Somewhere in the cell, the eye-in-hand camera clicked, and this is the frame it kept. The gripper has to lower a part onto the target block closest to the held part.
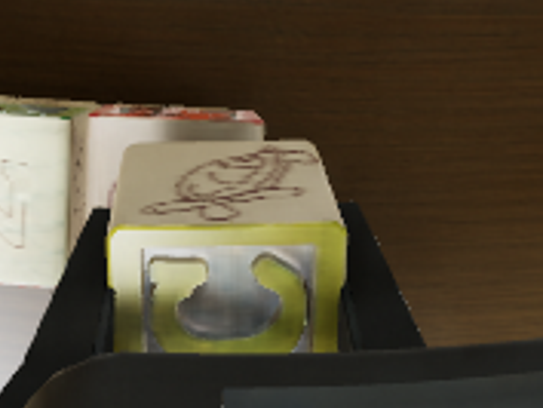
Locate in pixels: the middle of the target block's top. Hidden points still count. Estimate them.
(172, 206)
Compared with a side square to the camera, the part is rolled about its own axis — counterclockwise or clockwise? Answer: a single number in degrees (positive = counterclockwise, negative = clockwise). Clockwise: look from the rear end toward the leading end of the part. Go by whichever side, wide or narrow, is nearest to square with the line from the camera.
-4
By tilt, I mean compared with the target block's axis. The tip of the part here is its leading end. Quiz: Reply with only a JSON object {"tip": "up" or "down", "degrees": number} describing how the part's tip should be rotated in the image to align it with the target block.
{"tip": "down", "degrees": 15}
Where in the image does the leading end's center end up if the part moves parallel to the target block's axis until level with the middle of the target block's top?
(218, 217)
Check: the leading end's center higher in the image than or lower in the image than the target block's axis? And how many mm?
Lower, 2.0 mm
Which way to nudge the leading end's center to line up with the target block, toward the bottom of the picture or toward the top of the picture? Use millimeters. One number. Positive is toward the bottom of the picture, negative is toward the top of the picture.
-2.0
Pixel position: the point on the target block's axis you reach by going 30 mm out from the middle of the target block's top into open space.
(167, 240)
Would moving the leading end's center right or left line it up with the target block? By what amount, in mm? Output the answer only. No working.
Left, 7.6 mm
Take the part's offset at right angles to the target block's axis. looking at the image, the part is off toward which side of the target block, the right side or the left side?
the right side
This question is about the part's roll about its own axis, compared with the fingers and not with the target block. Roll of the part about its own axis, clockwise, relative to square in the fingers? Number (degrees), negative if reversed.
-1
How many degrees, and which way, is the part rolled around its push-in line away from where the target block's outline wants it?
3° counterclockwise.
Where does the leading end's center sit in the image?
(219, 228)
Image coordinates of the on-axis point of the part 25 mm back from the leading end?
(225, 307)
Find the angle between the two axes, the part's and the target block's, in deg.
15°
